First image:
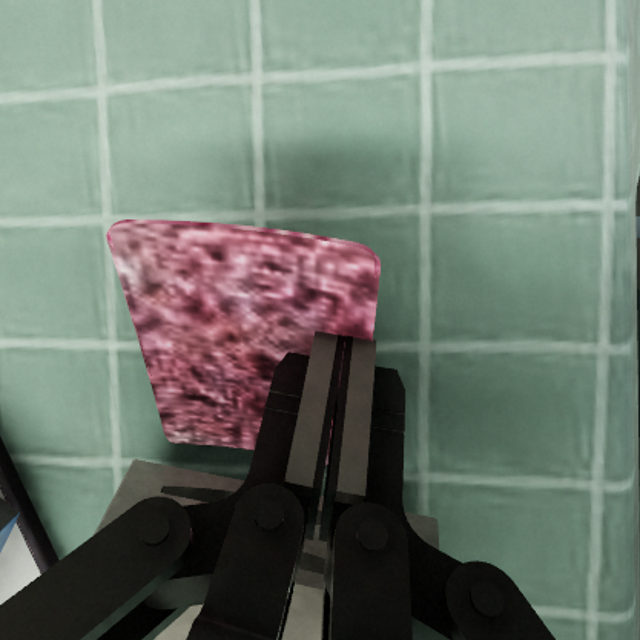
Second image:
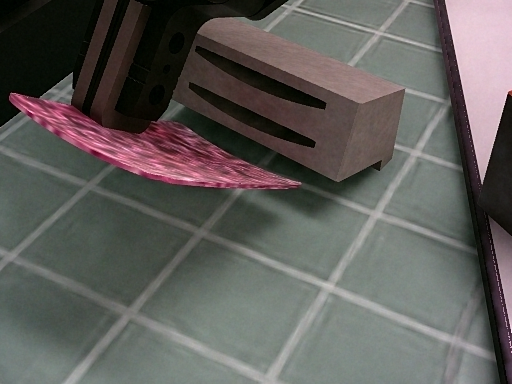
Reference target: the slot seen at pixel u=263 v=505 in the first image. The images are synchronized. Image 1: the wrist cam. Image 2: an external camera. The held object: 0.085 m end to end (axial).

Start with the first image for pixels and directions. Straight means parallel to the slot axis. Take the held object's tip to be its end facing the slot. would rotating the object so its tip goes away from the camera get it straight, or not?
no
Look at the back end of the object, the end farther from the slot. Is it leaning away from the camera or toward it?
Toward it
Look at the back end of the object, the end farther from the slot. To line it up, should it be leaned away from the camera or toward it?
Away
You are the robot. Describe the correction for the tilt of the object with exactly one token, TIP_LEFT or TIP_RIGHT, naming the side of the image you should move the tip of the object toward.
TIP_LEFT
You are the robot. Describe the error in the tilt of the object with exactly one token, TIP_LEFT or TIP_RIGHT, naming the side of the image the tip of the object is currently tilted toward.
TIP_RIGHT
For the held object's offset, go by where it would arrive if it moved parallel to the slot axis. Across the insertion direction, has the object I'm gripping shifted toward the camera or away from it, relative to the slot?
It has shifted away from the camera.
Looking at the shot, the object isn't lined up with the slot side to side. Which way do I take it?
Right
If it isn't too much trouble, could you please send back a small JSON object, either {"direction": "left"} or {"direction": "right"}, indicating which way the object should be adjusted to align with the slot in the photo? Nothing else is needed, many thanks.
{"direction": "right"}
